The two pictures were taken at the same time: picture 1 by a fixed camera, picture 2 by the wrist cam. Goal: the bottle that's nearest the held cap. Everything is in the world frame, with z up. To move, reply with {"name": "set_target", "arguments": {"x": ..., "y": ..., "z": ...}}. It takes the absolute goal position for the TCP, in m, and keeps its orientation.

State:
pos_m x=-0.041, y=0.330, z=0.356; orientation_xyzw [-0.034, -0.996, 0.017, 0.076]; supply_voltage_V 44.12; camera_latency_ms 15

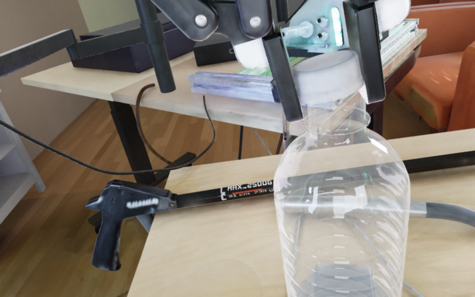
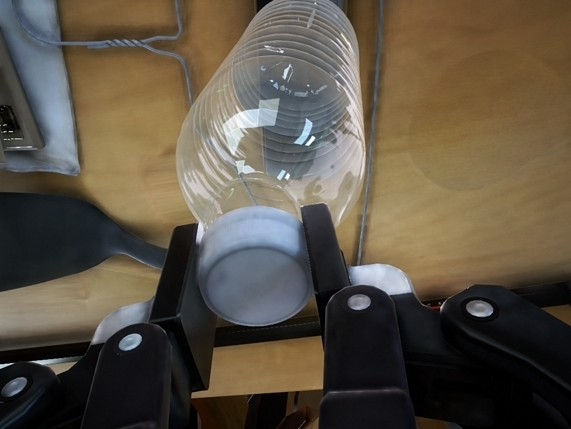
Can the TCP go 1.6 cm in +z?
{"name": "set_target", "arguments": {"x": -0.041, "y": 0.330, "z": 0.372}}
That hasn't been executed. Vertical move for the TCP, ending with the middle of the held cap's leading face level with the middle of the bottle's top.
{"name": "set_target", "arguments": {"x": -0.041, "y": 0.330, "z": 0.344}}
